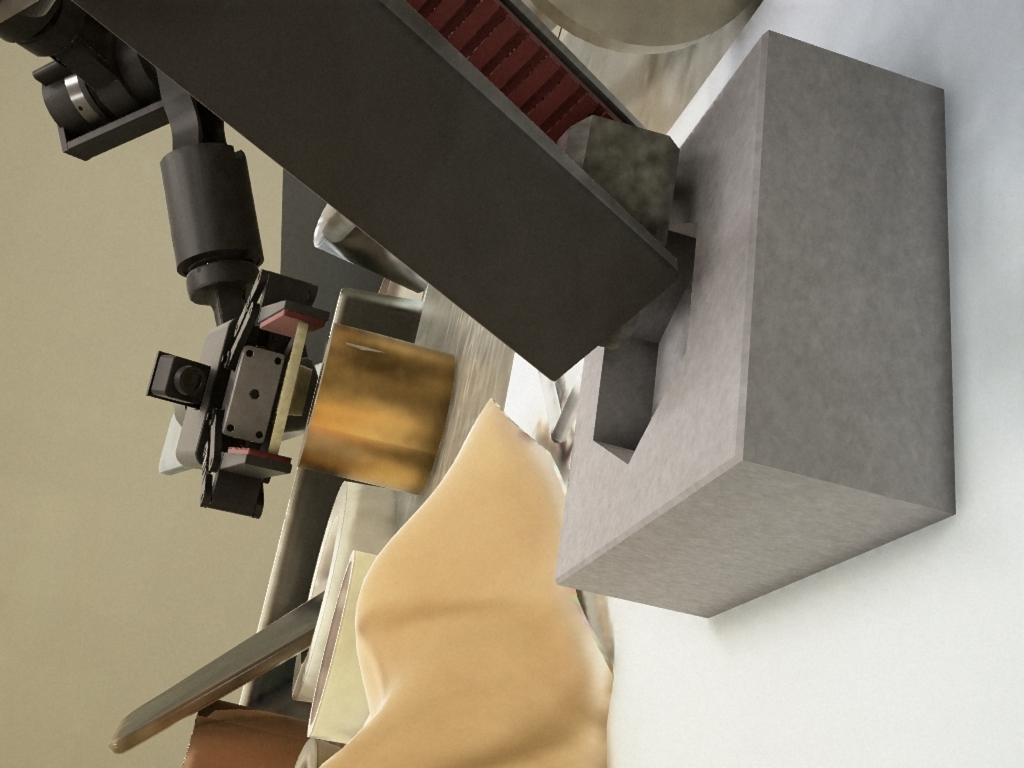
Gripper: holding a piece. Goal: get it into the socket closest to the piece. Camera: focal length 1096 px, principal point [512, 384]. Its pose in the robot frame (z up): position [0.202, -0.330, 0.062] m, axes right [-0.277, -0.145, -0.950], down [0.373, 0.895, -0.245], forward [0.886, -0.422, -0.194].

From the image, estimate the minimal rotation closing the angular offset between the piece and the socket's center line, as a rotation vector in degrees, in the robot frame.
[-2, -6, 0]
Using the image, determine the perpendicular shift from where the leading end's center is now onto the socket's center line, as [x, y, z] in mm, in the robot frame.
[5.3, 11.7, 0.0]
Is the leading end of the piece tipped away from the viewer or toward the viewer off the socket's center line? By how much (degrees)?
toward, 6°
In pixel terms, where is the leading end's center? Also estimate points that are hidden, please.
[643, 248]
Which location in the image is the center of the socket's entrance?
[641, 338]
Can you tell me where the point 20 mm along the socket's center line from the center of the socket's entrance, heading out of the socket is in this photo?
[512, 303]
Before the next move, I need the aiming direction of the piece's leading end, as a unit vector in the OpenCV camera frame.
[0.97, 0.24, 0.09]
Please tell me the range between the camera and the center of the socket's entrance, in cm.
16.2 cm
